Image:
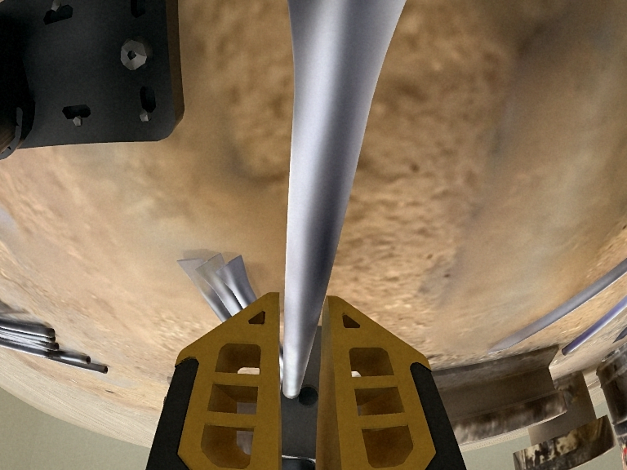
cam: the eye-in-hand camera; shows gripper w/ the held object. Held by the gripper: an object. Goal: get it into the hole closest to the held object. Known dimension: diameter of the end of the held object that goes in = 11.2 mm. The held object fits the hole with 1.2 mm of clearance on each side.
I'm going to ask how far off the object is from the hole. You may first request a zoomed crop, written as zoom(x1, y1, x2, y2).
zoom(240, 340, 340, 440)
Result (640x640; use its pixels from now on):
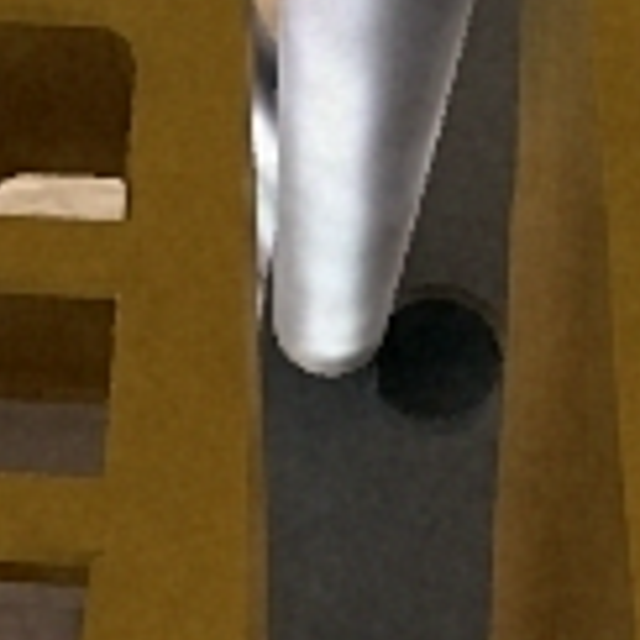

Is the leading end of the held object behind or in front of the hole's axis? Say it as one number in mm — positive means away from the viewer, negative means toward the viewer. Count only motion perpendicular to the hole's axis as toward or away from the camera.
7

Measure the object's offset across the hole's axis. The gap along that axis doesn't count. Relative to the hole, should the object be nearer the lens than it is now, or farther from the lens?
Nearer

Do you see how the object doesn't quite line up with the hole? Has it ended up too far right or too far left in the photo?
It's ended up too far left.

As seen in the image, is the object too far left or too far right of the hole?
Too far left

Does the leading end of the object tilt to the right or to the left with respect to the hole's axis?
left

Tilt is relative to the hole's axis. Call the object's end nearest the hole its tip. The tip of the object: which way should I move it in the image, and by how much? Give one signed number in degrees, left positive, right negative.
-6°

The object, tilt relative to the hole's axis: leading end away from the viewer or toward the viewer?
away

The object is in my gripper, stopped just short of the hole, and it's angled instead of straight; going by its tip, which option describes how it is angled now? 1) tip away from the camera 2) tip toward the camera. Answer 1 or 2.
1
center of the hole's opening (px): [434, 359]
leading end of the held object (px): [329, 323]
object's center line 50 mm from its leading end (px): [346, 200]
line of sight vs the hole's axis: 16°
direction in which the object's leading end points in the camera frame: [-0.09, 0.64, 0.76]
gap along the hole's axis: 1 mm
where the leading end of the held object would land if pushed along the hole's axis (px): [330, 325]
